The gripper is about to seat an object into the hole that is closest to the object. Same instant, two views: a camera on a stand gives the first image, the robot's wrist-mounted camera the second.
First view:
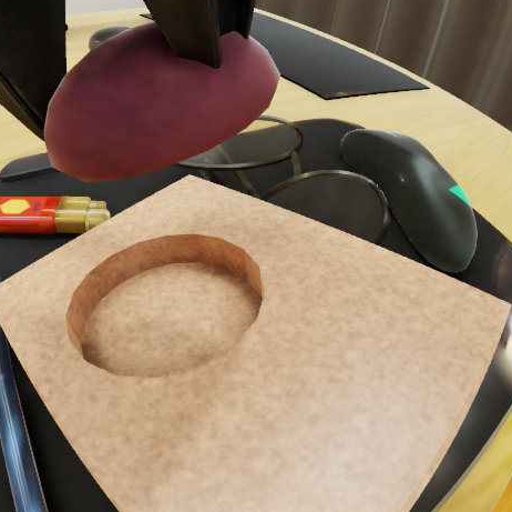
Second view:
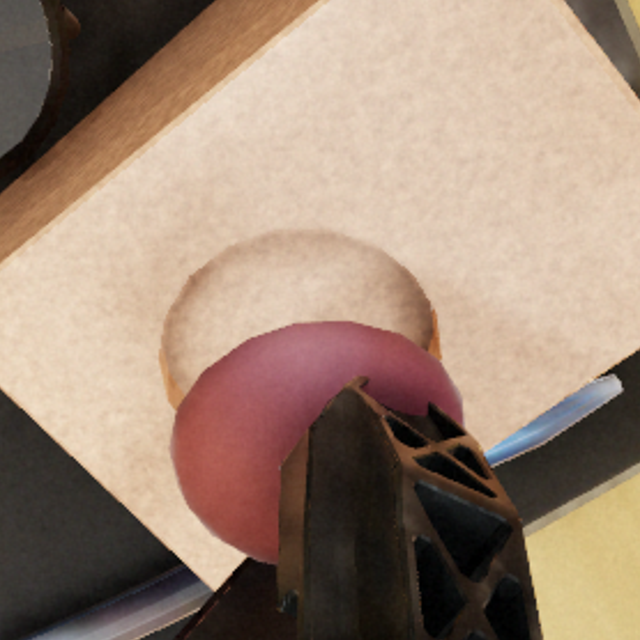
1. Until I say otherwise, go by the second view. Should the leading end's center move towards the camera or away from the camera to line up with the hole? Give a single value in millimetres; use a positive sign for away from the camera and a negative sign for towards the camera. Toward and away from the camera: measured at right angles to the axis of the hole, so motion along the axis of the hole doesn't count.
8.9
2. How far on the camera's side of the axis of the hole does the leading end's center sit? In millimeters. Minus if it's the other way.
8.9
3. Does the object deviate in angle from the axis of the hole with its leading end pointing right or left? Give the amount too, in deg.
left, 3 degrees
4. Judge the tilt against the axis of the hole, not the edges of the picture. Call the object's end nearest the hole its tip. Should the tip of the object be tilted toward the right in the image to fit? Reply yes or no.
yes
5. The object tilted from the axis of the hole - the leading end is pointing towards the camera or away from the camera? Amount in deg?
towards, 9 degrees
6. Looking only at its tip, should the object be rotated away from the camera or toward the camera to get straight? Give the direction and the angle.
Away from the camera, 9°
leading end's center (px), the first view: (164, 117)
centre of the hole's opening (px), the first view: (161, 293)
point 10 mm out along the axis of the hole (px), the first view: (150, 257)
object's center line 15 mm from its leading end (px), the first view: (130, 34)
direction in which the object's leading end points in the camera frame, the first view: [0.32, 0.73, 0.60]
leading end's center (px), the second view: (315, 430)
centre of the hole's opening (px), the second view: (299, 357)
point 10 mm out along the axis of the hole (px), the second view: (303, 388)
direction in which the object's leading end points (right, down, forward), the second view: [-0.05, -0.61, 0.79]
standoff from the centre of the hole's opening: 37.8 mm
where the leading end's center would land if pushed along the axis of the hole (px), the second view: (300, 307)
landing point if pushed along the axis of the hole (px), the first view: (202, 287)
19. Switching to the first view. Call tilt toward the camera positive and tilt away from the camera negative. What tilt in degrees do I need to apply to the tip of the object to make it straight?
+2°
